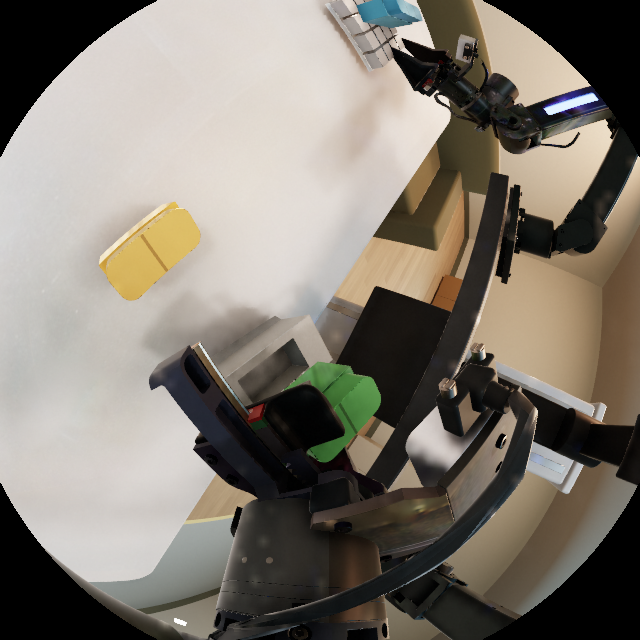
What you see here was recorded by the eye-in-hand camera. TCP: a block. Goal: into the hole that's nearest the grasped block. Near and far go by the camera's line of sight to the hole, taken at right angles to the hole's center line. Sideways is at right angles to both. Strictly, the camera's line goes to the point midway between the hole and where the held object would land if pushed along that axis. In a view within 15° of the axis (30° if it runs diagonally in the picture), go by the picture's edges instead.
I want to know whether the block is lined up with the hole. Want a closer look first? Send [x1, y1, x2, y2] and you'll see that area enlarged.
[220, 280, 440, 500]
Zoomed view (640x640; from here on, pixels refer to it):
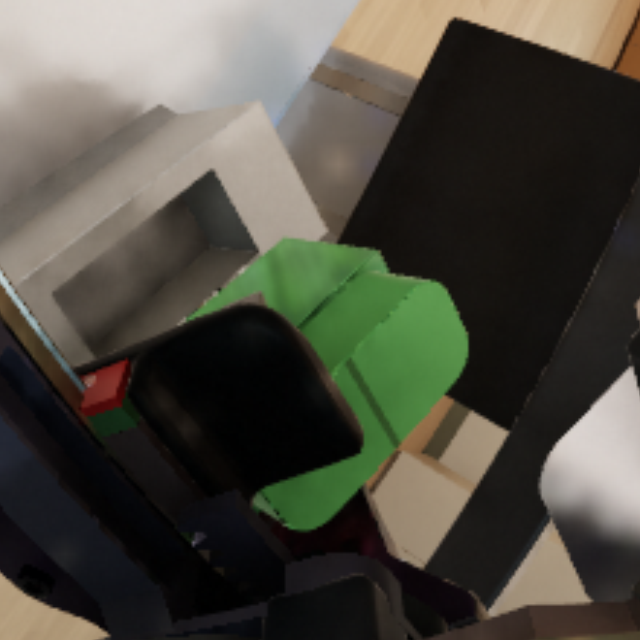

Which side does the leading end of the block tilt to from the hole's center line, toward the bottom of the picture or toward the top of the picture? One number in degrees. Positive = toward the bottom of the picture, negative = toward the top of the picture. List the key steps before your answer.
Leading end at x=231, y=348
50 mm back along its center line: x=352, y=397
If it were straight, that would be at x=363, y=386
The difference has a component of 13.0 px toward the bottom of the picture
At about 4.59 px/mm, that's 13.0 / 4.59 = 2.8 mm
Its back end leans asin(2.8 / 50) = 3° that way, so its leading end points toward the top of the picture
So: -3

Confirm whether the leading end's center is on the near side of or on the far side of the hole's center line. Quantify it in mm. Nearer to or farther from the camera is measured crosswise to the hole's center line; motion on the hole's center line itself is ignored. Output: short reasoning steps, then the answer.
Leading end at x=231, y=348, hole at x=163, y=272
Gap along the axis ≈ 25.9 mm
Pushed straight in, it lands at x=181, y=333
Its miss has a component of 33.0 px to the far side
Scale that way ≈ 2.93 px/mm
Offset = 33.0 / 2.93 = 11.3 mm
So: 11.3 mm to the far side

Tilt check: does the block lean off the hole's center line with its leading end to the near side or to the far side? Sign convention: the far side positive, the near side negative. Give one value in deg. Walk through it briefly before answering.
If it were straight, the block would be seen about 36° from end-on
It's seen about 34° from end-on
Its back end leans 36 - 34 = 2° to the near side, so its leading end points to the far side
So: +2

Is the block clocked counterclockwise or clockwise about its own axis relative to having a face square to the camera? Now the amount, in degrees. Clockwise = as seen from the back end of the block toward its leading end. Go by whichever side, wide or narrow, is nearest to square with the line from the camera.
29° clockwise

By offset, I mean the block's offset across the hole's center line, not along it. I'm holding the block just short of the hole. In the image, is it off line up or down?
down

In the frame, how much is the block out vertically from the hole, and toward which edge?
16.1 mm, toward the bottom edge

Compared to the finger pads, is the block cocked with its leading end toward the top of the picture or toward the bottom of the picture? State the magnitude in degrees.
1° up
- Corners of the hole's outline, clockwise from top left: x=50, y=293, x=212, y=167, x=260, y=251, x=112, y=382
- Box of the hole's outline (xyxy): [50, 167, 260, 382]
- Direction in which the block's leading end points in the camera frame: [-0.58, 0.05, 0.81]
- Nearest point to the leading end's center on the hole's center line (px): x=211, y=281
